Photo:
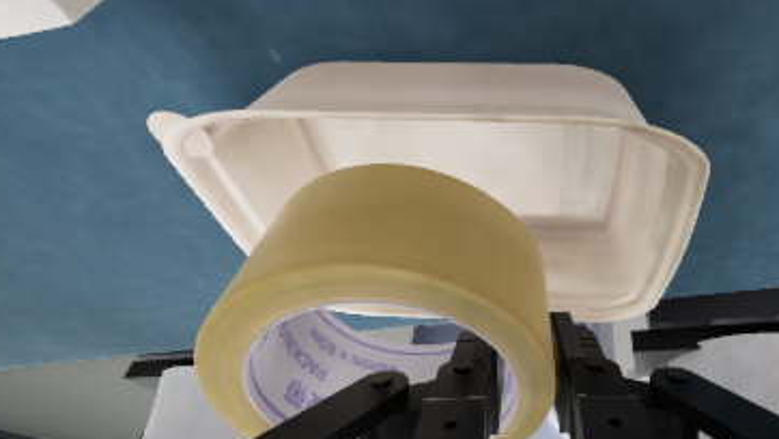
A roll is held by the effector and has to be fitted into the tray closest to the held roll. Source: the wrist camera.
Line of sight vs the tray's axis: 54 degrees
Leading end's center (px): [411, 279]
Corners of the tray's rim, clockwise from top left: [143, 115], [721, 125], [642, 323], [304, 311]
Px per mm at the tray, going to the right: 2.5
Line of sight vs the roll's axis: 44 degrees
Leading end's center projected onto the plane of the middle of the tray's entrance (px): [421, 237]
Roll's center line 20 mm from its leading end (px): [401, 319]

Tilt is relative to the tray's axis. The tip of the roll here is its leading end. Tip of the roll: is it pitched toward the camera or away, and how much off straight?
Away, 16°

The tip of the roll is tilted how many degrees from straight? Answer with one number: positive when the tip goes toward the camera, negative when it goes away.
-16°
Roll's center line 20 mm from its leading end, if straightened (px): [399, 328]
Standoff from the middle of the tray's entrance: 20 mm
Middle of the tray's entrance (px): [453, 244]
